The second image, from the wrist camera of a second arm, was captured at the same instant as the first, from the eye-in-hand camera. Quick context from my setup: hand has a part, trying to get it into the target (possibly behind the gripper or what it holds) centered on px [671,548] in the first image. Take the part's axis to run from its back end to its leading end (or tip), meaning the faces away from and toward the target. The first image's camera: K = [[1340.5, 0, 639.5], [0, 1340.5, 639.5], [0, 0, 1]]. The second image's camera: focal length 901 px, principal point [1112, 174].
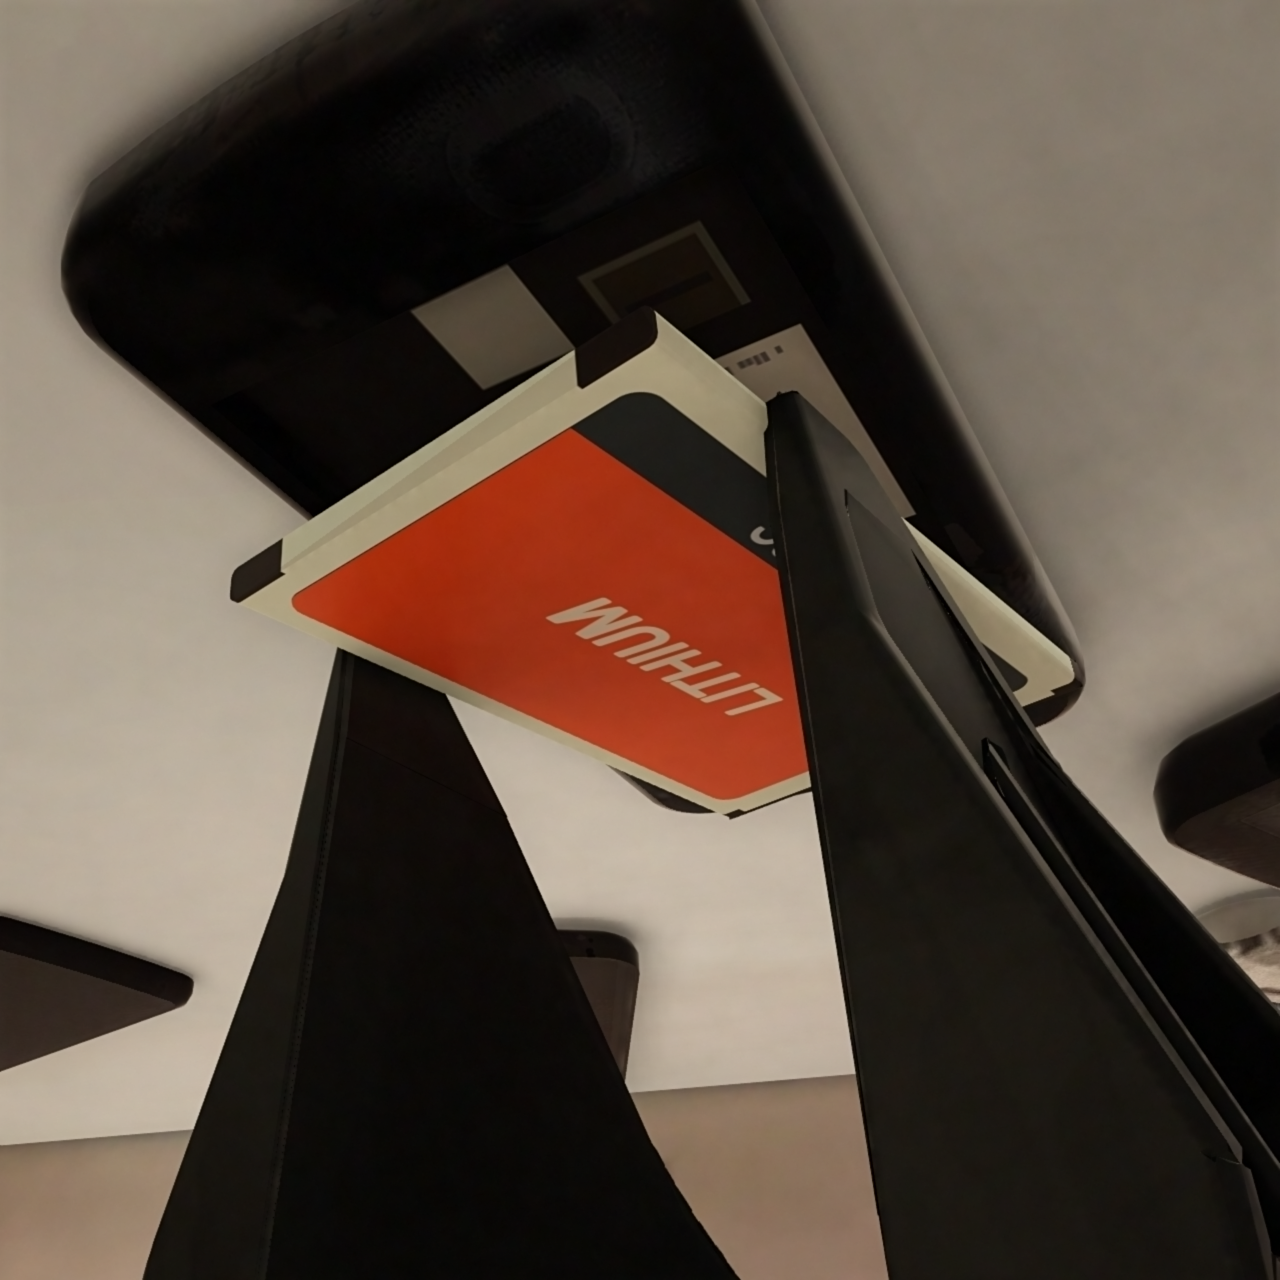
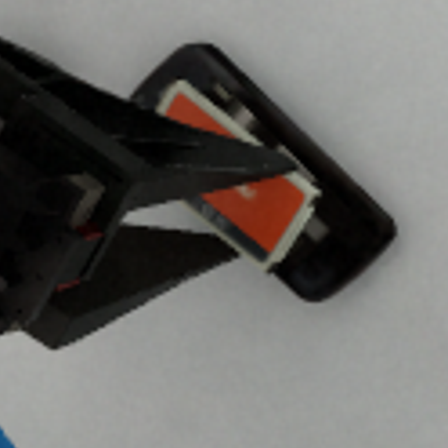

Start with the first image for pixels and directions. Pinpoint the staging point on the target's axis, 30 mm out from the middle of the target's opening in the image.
[683, 779]
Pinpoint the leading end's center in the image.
[699, 619]
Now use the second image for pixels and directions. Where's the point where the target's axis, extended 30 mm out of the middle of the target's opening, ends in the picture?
[190, 197]
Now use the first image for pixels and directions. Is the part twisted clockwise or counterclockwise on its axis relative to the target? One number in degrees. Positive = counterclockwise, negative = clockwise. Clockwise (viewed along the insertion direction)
10
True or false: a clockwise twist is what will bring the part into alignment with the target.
True
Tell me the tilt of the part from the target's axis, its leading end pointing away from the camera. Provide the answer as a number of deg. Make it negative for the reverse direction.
-4
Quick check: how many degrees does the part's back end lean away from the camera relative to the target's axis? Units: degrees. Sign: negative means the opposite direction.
4
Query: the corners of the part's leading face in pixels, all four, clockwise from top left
[231, 570], [649, 300], [1076, 659], [726, 795]
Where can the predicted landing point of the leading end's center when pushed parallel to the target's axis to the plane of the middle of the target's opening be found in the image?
[696, 571]
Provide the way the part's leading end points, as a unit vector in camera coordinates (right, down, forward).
[-0.08, -0.86, 0.50]
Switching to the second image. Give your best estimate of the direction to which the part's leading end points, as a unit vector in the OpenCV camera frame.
[0.10, -0.20, 0.98]
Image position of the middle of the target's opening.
[250, 180]
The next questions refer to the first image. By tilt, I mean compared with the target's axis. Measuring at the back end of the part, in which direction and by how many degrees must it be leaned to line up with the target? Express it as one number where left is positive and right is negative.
+3°
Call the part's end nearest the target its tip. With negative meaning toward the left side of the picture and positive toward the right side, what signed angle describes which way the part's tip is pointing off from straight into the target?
-3°
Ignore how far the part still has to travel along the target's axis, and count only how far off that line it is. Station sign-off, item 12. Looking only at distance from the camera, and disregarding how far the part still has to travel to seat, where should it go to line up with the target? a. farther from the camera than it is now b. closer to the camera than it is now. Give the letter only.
b
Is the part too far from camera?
Yes
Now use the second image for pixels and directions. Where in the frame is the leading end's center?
[228, 176]
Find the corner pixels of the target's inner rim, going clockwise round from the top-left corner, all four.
[213, 77], [353, 212], [285, 278], [146, 148]
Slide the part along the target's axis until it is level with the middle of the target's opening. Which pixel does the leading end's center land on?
[241, 172]
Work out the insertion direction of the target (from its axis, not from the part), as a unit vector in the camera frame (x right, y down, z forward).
[0.03, -0.26, 0.97]
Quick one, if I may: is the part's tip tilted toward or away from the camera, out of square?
Toward
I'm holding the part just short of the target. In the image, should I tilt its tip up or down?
Up
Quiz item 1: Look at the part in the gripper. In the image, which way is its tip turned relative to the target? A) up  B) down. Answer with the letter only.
B
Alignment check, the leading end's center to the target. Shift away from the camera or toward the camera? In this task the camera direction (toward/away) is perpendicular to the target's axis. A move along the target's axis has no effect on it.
toward
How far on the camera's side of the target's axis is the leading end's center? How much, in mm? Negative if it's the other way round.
-2.7
